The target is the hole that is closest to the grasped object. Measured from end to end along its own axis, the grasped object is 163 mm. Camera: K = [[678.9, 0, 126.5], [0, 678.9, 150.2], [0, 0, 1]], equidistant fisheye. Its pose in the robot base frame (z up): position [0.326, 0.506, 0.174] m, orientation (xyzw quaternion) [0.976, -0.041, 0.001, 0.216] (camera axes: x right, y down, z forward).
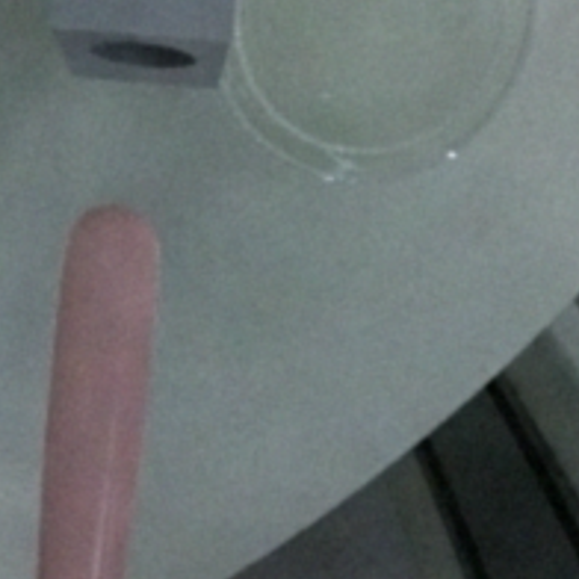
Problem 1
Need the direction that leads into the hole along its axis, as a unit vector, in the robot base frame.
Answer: [0.18, 0.80, -0.57]

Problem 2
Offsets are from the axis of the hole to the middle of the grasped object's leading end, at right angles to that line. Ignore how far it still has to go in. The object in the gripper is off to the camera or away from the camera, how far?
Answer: Away from the camera, 6 mm.

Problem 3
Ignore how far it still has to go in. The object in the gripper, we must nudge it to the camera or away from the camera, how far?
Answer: To the camera, 6 mm.

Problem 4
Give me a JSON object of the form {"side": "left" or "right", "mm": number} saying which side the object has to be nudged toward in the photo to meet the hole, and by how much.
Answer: {"side": "right", "mm": 2}

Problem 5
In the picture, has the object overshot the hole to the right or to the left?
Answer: It has overshot to the left.

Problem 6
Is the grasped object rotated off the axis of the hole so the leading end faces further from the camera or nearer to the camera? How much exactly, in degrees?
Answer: Further, 12 deg

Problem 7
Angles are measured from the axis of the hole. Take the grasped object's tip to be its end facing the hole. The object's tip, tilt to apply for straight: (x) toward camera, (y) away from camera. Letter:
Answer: x

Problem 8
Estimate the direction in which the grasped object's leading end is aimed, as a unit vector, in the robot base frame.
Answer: [0.16, 0.67, -0.73]

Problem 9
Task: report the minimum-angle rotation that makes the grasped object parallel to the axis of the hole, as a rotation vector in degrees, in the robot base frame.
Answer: [12, -2, 1]

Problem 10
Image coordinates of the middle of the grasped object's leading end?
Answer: (116, 205)

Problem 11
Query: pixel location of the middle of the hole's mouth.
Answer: (143, 55)

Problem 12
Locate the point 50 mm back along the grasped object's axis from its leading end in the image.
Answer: (83, 529)

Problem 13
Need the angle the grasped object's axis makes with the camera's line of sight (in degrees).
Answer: 73 deg

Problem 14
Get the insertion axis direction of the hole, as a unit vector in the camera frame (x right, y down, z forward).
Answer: [0.10, -0.98, 0.17]

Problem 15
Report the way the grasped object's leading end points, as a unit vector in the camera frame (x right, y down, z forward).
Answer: [0.09, -0.92, 0.38]

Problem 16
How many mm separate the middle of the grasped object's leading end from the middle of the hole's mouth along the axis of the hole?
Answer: 23 mm

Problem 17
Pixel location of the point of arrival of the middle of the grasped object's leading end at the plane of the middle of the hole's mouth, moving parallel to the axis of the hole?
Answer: (131, 65)

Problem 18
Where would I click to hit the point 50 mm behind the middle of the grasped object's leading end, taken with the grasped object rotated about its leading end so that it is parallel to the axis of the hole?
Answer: (85, 511)
